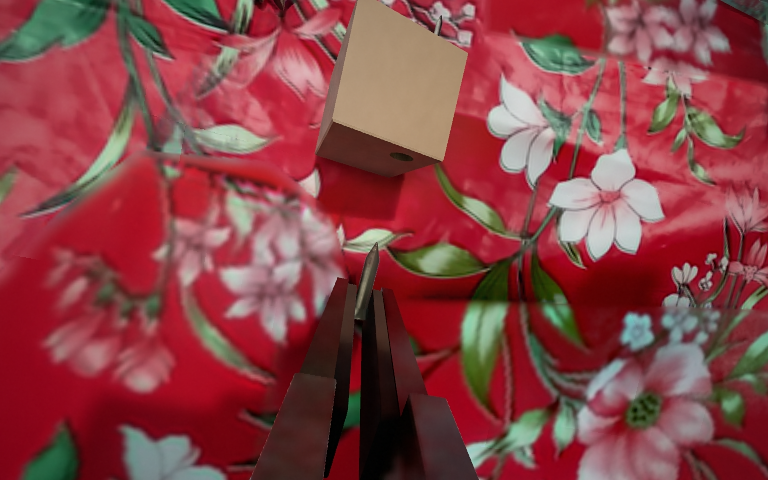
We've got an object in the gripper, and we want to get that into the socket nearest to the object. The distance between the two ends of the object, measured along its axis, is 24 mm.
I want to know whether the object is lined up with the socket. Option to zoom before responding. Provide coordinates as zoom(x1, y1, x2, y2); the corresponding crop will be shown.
zoom(290, 120, 540, 370)
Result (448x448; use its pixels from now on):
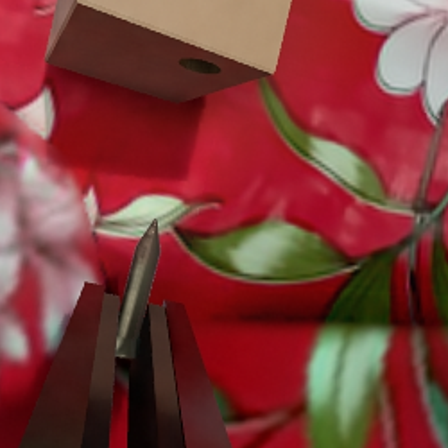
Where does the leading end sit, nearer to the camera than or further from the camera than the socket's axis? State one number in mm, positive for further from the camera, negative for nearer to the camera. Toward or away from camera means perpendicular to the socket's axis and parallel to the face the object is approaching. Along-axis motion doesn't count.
0
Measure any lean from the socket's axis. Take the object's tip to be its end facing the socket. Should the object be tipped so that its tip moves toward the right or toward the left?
Its tip should move toward the left.
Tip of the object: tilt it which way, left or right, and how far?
2° to the left
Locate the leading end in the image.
(155, 219)
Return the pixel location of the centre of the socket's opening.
(199, 66)
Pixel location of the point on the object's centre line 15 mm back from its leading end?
(135, 300)
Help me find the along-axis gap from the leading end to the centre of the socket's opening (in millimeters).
28
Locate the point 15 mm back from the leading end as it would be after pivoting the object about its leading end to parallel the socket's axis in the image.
(137, 301)
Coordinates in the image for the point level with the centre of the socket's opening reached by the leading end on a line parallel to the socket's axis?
(190, 65)
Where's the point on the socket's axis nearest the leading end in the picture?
(164, 221)
